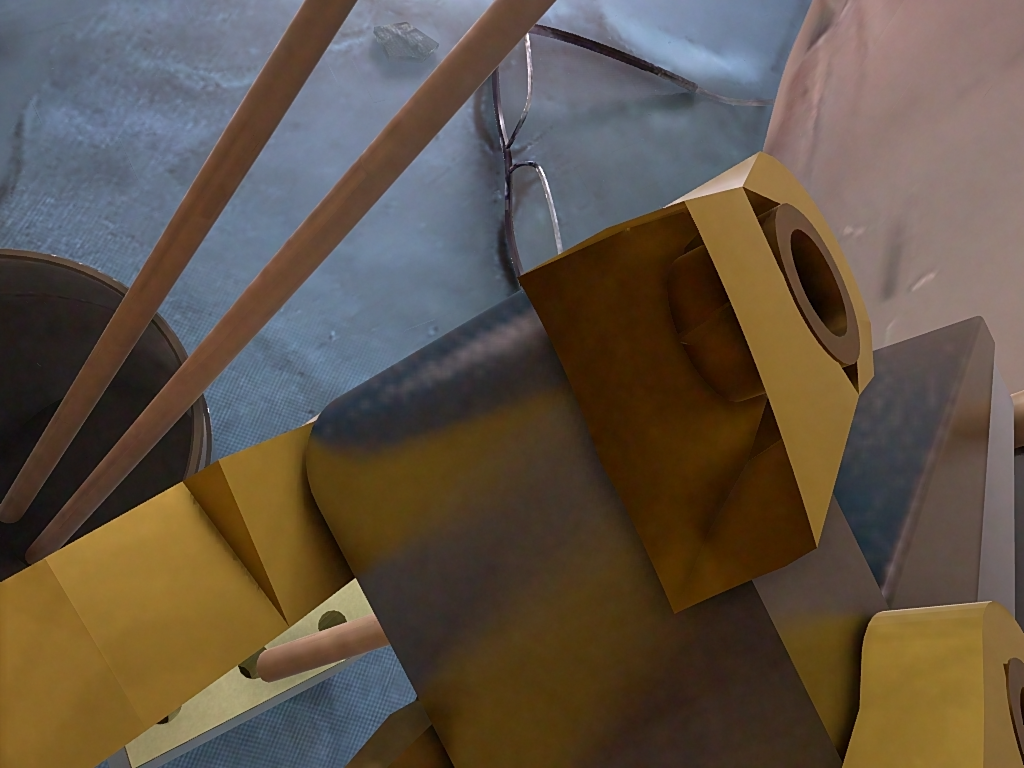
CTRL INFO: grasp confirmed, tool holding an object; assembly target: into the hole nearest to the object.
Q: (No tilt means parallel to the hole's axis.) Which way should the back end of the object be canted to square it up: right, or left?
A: It should be canted left.
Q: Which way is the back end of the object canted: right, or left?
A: It's canted right.
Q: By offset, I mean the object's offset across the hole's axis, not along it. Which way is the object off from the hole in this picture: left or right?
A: right
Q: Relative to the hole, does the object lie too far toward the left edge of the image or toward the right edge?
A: It lies too far toward the right edge.
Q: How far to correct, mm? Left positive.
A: 1 mm
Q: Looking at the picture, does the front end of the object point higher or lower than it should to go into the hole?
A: lower
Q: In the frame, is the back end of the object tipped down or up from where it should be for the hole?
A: up
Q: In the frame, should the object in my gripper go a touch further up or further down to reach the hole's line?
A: up
